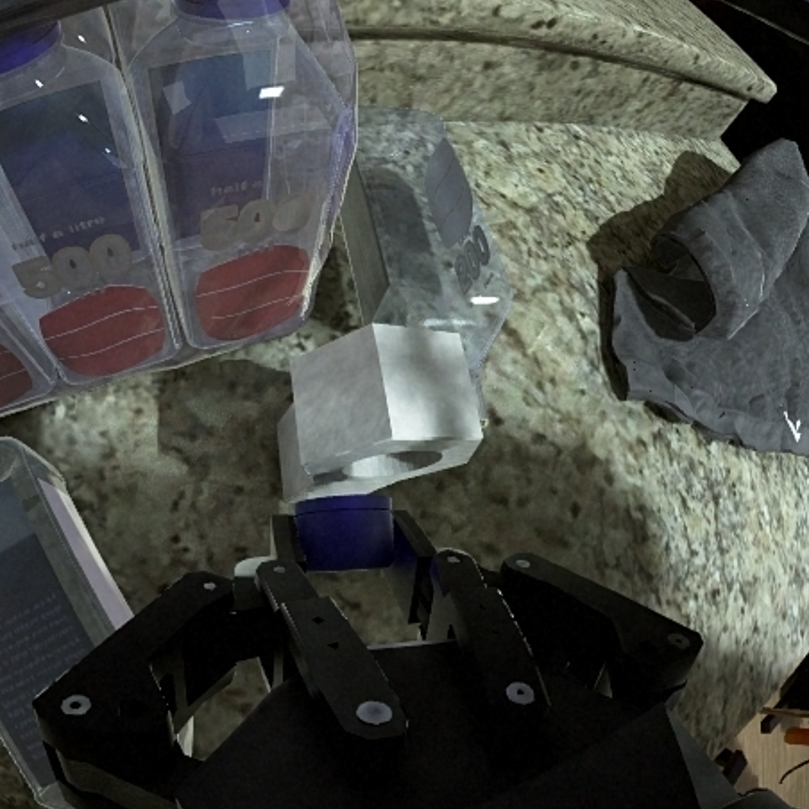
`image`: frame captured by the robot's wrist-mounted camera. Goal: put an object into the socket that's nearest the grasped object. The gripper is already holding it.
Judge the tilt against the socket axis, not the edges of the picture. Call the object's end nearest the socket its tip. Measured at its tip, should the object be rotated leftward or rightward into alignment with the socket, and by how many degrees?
Leftward, 3°
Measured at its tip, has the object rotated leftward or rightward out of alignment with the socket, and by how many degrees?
Rightward, 3°
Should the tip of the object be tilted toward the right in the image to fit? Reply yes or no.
no
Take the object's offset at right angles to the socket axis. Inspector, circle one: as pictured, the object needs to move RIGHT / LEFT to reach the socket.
Right
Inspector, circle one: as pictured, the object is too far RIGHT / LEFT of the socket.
Left
